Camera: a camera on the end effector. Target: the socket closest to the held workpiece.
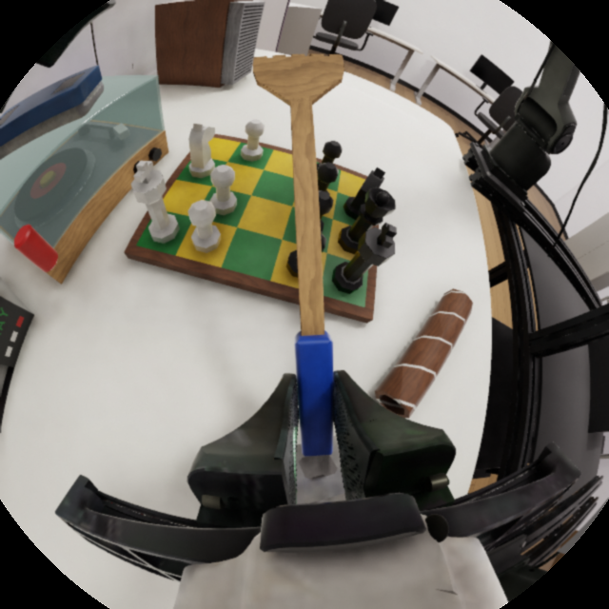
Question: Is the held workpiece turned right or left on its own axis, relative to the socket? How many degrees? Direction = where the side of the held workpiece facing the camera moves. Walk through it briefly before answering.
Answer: Across its leading end, its midline runs from [303, 449] to [330, 447]
Matched to the socket, that would run from [304, 451] to [329, 445]
So it's rolled about 16° left
Final answer: 16° left
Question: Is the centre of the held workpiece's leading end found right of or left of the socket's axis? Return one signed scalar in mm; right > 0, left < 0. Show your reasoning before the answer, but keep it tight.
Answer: Leading end at [317, 448], socket at [317, 465]
Gap along the axis ≈ 5.1 mm
Pushed straight in, it lands at [317, 455]
Its miss has a component of 0.6 px left
Scale that way ≈ 1.89 px/mm
Offset = 0.6 / 1.89 = 0.3 mm
Final answer: -0.3
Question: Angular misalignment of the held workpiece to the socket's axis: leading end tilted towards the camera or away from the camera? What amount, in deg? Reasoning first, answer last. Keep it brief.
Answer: Leading end at [317, 448]
50 mm back along its center line: [314, 365]
If it were straight, that would be at [315, 366]
The difference has a component of 0.9 px away from the camera
At about 0.93 px/mm, that's 0.9 / 0.93 = 1.0 mm
Its rear end leans asin(1.0 / 50) = 1° that way, so its leading end points towards the camera
Final answer: 1° towards
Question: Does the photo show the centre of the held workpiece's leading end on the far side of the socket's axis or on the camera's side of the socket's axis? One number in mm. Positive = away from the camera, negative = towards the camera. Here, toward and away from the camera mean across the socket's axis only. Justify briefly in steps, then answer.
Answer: Leading end at [317, 448], socket at [317, 465]
Gap along the axis ≈ 5.1 mm
Pushed straight in, it lands at [317, 455]
Its miss has a component of 10.3 px away from the camera
Scale that way ≈ 1.28 px/mm
Offset = 10.3 / 1.28 = 8.0 mm
Final answer: 8.0
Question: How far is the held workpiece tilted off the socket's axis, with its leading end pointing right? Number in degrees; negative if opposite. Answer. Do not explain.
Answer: 1
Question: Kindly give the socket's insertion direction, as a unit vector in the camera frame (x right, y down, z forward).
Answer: [0.04, 0.98, 0.18]
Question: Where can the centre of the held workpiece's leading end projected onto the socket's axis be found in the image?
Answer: [317, 459]
